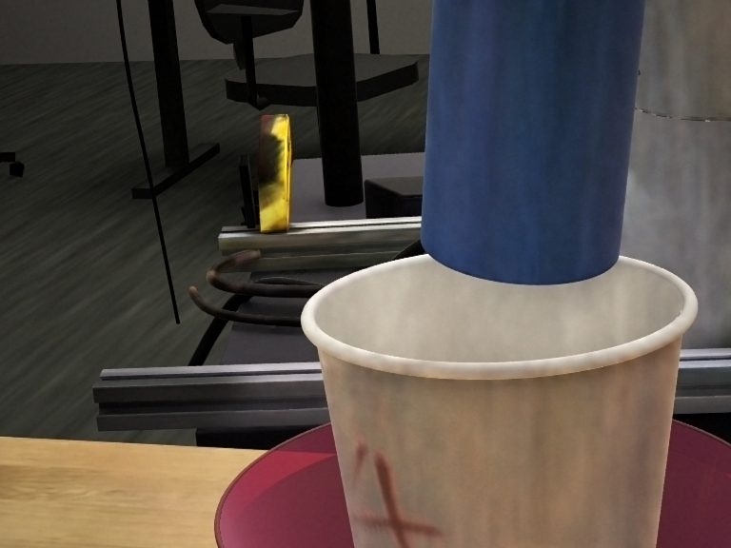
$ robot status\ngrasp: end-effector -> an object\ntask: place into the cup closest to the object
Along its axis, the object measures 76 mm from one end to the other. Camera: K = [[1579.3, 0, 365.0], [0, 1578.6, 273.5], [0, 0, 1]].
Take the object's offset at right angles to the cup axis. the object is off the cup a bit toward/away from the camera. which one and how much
toward, 3.2 mm
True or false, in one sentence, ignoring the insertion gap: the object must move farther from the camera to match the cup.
True, it must move farther from the camera.
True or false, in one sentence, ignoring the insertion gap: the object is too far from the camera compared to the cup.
False, it is not too far from the camera.
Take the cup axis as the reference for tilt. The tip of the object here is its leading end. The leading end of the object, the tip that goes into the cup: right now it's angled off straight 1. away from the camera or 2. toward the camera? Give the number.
1
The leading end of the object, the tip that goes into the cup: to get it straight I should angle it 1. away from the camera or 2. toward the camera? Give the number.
2
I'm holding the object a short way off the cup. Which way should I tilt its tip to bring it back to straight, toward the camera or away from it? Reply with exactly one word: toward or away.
toward
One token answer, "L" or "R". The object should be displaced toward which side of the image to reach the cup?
L
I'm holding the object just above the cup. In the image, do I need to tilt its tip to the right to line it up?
Yes
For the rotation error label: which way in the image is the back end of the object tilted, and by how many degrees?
Right, 6°
